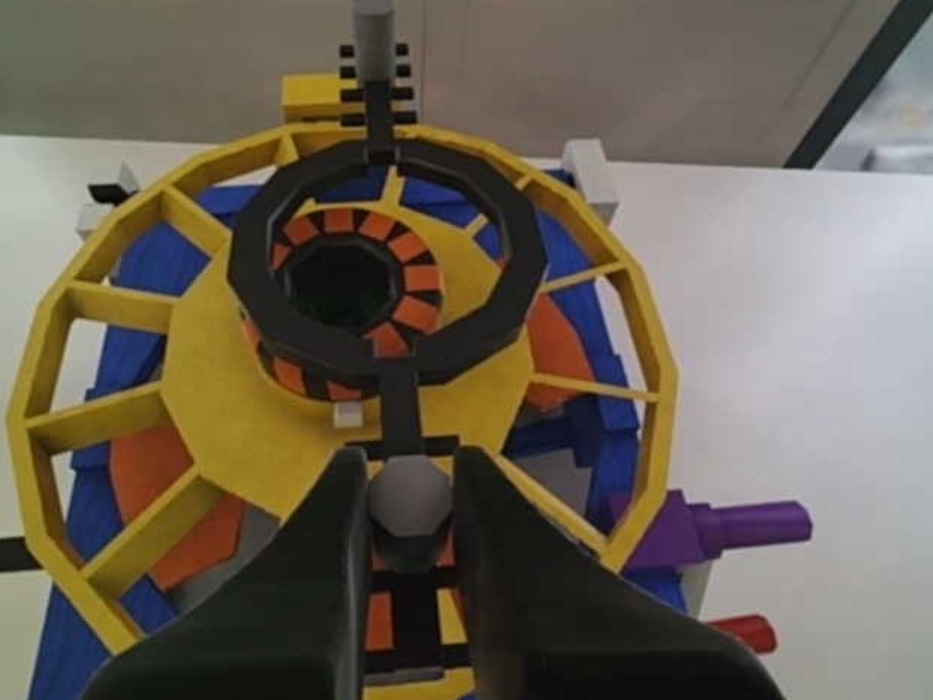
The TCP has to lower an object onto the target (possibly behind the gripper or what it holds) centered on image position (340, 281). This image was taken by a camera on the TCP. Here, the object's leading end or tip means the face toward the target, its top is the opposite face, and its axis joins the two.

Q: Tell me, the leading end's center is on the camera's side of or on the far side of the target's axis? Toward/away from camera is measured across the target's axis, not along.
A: Camera's side

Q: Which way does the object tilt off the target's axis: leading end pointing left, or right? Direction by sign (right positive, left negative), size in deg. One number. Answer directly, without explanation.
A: 0

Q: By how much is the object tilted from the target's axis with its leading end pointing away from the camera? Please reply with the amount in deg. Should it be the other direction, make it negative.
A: -4

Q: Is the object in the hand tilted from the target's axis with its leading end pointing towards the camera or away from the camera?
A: Towards
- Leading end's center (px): (388, 257)
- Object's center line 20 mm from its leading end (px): (386, 205)
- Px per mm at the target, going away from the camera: 2.7
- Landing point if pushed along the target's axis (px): (389, 283)
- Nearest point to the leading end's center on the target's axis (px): (336, 255)
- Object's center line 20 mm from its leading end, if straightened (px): (386, 209)
